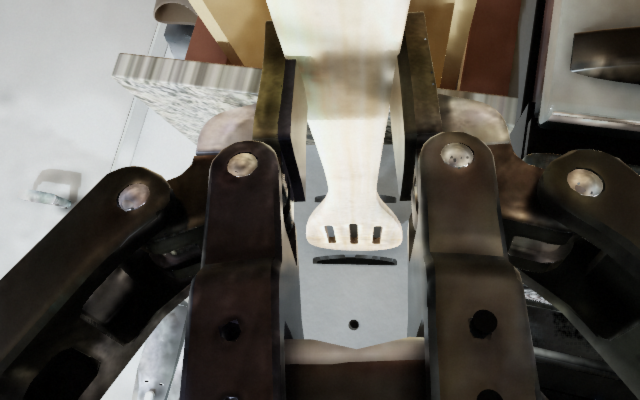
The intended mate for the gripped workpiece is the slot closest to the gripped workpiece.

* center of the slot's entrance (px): [354, 259]
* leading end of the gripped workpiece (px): [354, 248]
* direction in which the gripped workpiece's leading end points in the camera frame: [0.08, 0.29, 0.95]
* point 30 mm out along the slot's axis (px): [353, 255]
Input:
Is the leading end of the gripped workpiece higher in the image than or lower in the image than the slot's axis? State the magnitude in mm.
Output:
7.5 mm higher
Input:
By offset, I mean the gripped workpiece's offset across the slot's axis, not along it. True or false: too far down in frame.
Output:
False
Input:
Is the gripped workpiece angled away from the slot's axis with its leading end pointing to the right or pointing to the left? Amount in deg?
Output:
1 degree left
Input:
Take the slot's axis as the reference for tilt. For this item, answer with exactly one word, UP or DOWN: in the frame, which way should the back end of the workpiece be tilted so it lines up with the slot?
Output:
DOWN
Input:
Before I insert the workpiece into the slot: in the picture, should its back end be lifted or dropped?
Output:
Dropped
